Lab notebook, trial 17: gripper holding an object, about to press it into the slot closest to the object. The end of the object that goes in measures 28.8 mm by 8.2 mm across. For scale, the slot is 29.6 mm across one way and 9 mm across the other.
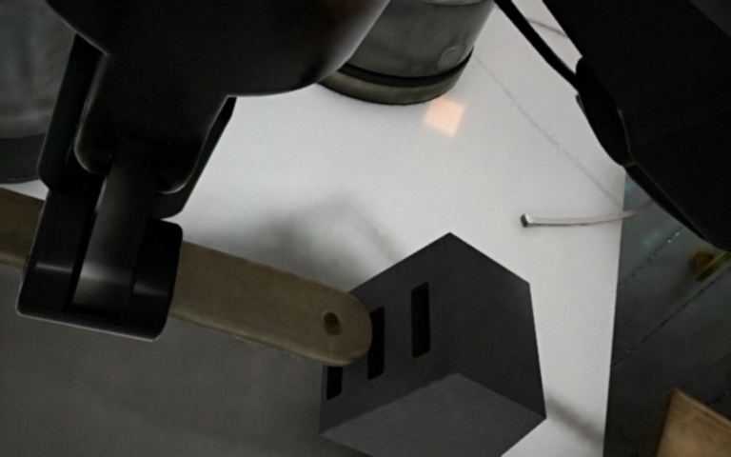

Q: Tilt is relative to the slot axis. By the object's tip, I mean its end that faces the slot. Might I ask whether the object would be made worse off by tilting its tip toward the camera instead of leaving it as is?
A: Yes

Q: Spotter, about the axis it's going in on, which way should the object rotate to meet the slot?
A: Counterclockwise

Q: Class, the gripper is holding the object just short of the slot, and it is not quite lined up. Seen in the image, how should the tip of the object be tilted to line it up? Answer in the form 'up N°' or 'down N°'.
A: down 9°

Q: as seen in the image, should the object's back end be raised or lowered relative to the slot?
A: it should be raised.
